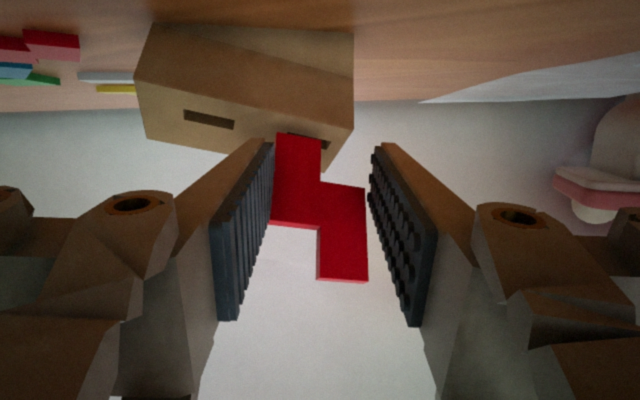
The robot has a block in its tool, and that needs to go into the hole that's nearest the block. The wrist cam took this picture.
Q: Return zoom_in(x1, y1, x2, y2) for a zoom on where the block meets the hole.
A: zoom_in(140, 100, 400, 360)
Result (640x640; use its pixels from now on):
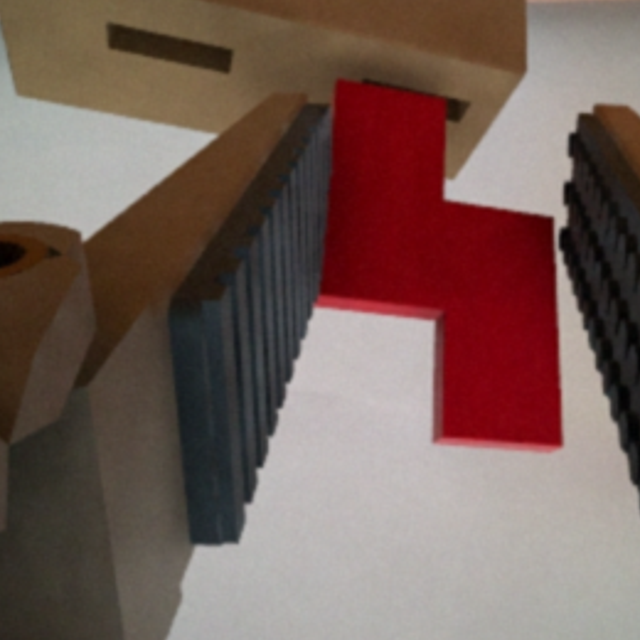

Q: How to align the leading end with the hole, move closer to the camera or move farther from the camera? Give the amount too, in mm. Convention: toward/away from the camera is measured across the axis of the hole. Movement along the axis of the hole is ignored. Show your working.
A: Leading end at [388, 97], hole at [412, 101]
Gap along the axis ≈ 3.7 mm
Pushed straight in, it lands at [390, 74]
Its miss has a component of 25.1 px closer to the camera
Scale that way ≈ 4.35 px/mm
Offset = 25.1 / 4.35 = 5.8 mm
Final answer: Farther, 5.8 mm

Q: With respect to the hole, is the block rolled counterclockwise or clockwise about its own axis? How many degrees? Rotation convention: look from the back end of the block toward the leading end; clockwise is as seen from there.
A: Counterclockwise, 1 deg

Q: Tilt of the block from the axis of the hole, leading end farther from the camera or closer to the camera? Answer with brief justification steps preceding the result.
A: Leading end at [388, 97]
30 mm back along its center line: [377, 310]
If it were straight, that would be at [373, 307]
The difference has a component of 3.0 px farther from the camera
At about 3.09 px/mm, that's 3.0 / 3.09 = 1.0 mm
Its back end leans asin(1.0 / 30) = 2° that way, so its leading end points closer to the camera
Final answer: Closer

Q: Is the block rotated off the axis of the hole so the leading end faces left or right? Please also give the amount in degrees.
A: Left, 1 deg

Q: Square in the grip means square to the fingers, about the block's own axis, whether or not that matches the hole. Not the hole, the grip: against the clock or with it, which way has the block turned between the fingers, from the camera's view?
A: with

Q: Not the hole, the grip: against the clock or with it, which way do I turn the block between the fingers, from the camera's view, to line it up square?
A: against
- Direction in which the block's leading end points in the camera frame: [0.02, -0.91, 0.41]
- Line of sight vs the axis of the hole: 55 deg
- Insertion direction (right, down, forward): [0.03, -0.90, 0.44]
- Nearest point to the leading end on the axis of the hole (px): [411, 123]
